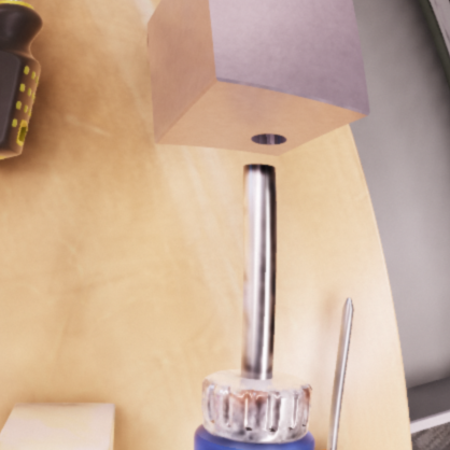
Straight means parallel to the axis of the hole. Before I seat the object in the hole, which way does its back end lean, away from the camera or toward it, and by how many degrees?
Away from the camera, by 3 degrees.
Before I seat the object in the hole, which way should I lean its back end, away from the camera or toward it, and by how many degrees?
Toward the camera, by 3 degrees.
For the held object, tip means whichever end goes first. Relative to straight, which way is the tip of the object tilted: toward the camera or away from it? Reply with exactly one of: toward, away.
toward
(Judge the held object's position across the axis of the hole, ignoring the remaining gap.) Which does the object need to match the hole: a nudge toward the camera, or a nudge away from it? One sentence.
It needs a nudge away from the camera.
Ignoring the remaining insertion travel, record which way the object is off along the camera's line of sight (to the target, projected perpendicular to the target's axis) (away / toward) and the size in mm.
Toward, 2.3 mm
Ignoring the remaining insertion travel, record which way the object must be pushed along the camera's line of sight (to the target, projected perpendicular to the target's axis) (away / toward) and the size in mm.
Away, 2.3 mm
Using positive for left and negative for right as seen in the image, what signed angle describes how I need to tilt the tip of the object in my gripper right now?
3°
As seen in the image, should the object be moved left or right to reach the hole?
Right
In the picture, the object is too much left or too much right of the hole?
Too much left
